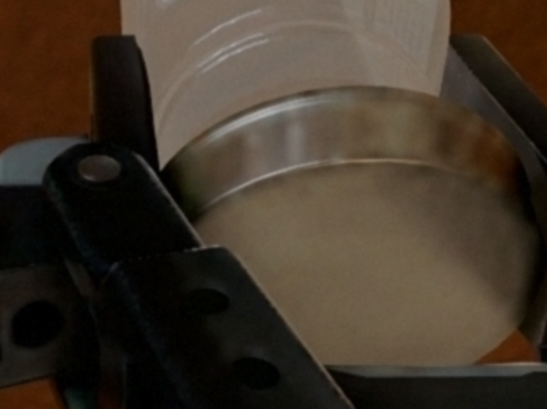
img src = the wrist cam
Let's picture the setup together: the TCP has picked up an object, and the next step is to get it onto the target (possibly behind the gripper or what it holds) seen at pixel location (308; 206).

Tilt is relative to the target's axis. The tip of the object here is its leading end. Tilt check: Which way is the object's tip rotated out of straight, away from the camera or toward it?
The tip is rotated 11.2° toward the camera.
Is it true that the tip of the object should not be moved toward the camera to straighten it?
Yes
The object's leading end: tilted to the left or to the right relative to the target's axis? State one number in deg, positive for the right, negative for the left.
4.1
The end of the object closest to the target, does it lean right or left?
It leans right.
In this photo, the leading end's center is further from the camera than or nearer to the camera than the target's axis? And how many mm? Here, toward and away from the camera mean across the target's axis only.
Nearer, 1.7 mm
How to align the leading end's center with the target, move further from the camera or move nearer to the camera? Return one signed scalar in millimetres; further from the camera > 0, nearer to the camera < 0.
1.7
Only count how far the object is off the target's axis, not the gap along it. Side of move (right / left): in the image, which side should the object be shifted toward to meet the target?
Left
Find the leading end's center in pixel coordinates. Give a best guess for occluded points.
(328, 223)
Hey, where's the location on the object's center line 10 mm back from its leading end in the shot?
(343, 291)
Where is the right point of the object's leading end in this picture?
(527, 181)
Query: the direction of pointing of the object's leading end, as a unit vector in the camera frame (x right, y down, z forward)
[0.01, -0.66, 0.75]
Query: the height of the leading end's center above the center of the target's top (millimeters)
6.2 mm
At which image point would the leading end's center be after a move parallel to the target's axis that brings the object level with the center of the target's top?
(319, 192)
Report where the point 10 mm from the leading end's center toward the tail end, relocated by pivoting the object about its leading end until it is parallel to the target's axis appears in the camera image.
(346, 278)
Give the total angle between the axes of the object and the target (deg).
11.9 degrees
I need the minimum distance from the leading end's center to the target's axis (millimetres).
2.4 mm
